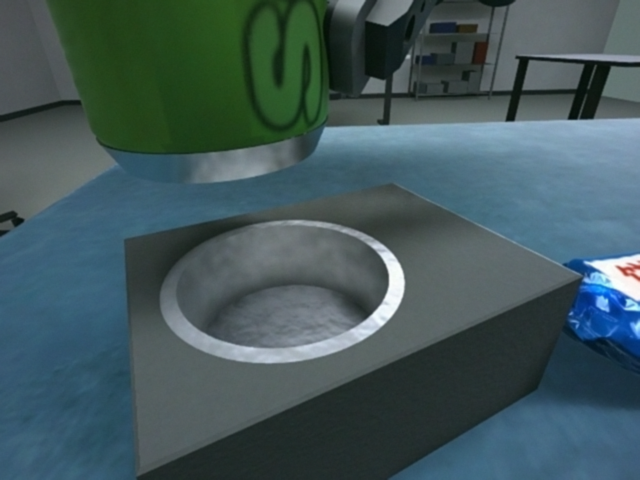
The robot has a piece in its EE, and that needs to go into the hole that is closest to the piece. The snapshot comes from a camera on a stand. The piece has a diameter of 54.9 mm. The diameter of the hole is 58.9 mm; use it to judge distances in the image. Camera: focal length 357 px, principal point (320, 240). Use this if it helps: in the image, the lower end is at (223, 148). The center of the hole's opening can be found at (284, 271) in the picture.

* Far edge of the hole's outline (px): (275, 226)
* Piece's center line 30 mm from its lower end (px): (199, 10)
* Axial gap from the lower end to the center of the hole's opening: 34 mm
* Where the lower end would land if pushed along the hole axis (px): (240, 258)
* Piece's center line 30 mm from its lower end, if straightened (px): (203, 11)
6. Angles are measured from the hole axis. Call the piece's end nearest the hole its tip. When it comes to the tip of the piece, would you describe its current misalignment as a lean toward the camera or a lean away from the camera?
Away
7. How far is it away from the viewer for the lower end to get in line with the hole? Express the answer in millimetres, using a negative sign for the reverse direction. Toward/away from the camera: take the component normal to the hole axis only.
-10
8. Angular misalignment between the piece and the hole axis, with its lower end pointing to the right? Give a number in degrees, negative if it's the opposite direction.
1
